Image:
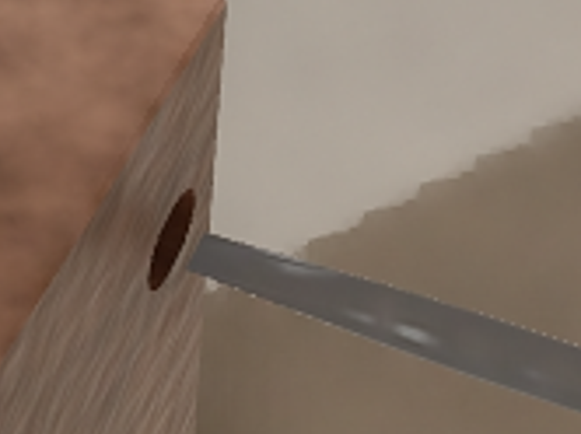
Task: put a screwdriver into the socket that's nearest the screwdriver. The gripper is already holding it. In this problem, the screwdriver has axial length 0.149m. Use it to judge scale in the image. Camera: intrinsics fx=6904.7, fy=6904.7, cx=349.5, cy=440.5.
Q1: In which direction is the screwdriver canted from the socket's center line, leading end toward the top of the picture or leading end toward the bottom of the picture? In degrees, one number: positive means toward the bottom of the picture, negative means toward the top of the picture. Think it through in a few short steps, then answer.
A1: Leading end at [195, 250]
30 mm back along its center line: [545, 368]
If it were straight, that would be at [537, 385]
The difference has a component of 18.4 px toward the top of the picture
At about 12.57 px/mm, that's 18.4 / 12.57 = 1.5 mm
Its back end leans asin(1.5 / 30) = 3° that way, so its leading end points toward the bottom of the picture
Answer: 3
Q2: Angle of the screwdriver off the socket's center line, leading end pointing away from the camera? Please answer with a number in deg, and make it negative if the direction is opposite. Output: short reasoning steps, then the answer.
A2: Leading end at [195, 250]
30 mm back along its center line: [545, 368]
If it were straight, that would be at [537, 385]
The difference has a component of 1.8 px further from the camera
At about 2.28 px/mm, that's 1.8 / 2.28 = 0.8 mm
Its back end leans asin(0.8 / 30) = 2° that way, so its leading end points nearer to the camera
Answer: -2
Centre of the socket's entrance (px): [171, 239]
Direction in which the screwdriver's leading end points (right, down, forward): [-0.93, -0.32, 0.18]
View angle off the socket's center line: 76°
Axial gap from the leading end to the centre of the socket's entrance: 2.2 mm
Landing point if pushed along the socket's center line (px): [171, 241]
